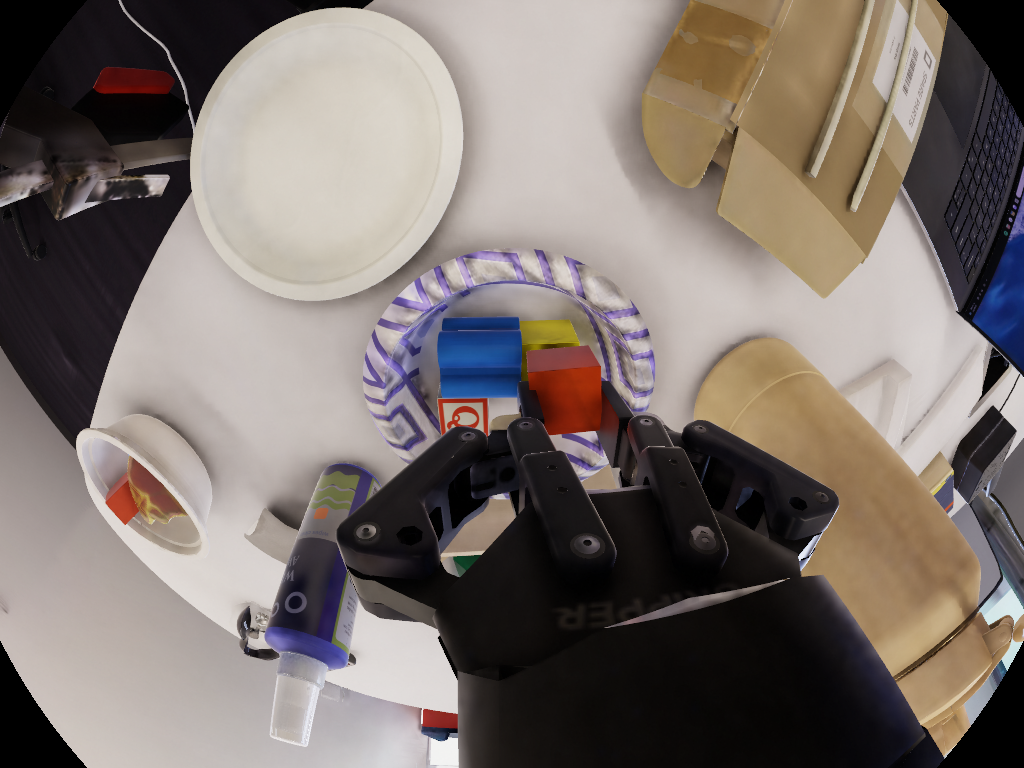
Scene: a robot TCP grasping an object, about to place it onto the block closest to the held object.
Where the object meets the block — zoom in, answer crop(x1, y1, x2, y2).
crop(450, 290, 610, 450)
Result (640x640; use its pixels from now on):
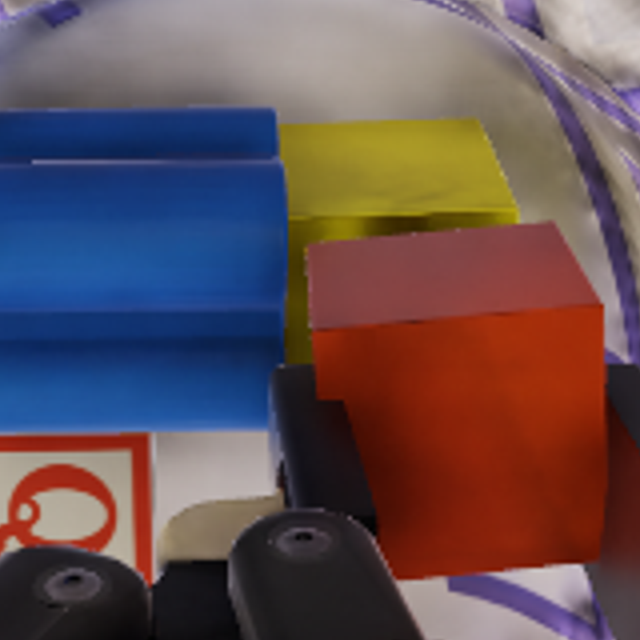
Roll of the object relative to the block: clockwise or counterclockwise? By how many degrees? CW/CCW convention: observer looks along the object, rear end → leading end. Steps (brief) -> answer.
Across its leading end, its midline runs from (316,359) to (560,336)
Matched to the block, that would run from (316,350) to (560,345)
So it's rolled about 4° counterclockwise
=> 4 degrees counterclockwise
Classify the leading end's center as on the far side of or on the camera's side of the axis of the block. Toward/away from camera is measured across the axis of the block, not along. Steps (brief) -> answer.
Leading end at (439,348), block at (399,318)
Gap along the axis ≈ 11.6 mm
Pushed straight on, it lands at (426,299)
Its miss has a component of 11.7 px towards the camera
Scale that way ≈ 6.96 px/mm
Offset = 11.7 / 6.96 = 1.7 mm
=> Camera's side
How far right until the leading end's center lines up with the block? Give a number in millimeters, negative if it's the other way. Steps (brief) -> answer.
Leading end at (439,348), block at (399,318)
Gap along the axis ≈ 11.6 mm
Pushed straight on, it lands at (426,299)
Its miss has a component of 30.1 px right
Scale that way ≈ 8.09 px/mm
Offset = 30.1 / 8.09 = 3.7 mm
=> -3.7
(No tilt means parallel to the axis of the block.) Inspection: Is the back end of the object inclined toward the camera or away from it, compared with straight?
The back end is inclined 10° toward the camera.
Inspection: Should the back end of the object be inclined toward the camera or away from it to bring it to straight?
The back end should be inclined 10° away from the camera.
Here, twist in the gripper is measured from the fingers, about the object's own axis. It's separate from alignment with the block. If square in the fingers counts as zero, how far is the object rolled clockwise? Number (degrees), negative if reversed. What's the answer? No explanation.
-7
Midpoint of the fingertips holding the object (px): (452,438)
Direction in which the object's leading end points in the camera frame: [0.02, -0.38, 0.93]
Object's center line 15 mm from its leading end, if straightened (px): (458,419)
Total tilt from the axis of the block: 10 degrees
